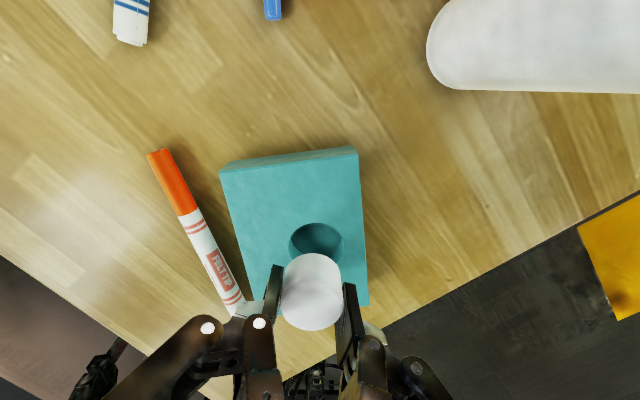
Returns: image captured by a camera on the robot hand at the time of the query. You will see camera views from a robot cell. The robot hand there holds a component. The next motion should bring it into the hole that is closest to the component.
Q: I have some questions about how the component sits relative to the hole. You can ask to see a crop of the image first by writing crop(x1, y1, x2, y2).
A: crop(220, 180, 360, 320)
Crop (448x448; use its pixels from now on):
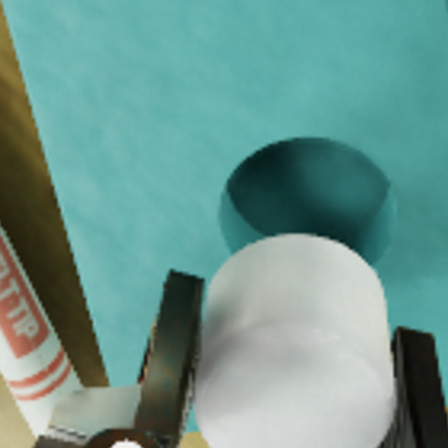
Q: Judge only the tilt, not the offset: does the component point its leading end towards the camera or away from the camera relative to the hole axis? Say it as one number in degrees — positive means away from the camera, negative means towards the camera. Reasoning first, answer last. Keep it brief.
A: If it were straight, the component would be seen about 38° from end-on
It's seen about 38° from end-on
Its back end leans 38 - 38 = 0°
Final answer: 0
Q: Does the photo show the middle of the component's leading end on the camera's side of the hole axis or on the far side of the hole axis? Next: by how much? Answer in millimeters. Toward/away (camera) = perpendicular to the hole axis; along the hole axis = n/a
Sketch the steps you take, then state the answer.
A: Leading end at (295, 309), hole at (307, 216)
Gap along the axis ≈ 17.4 mm
Pushed straight in, it lands at (296, 256)
Its miss has a component of 40.3 px away from the camera
Scale that way ≈ 4.09 px/mm
Offset = 40.3 / 4.09 = 9.9 mm
Final answer: Far side, 9.9 mm
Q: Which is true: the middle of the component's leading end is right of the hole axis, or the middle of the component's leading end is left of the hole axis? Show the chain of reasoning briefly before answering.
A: Leading end at (295, 309), hole at (307, 216)
Gap along the axis ≈ 17.4 mm
Pushed straight in, it lands at (296, 256)
Its miss has a component of 10.5 px left
Scale that way ≈ 4.83 px/mm
Offset = 10.5 / 4.83 = 2.2 mm
Final answer: Left
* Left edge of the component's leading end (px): (205, 309)
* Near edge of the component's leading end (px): (296, 233)
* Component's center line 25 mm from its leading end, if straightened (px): (293, 407)
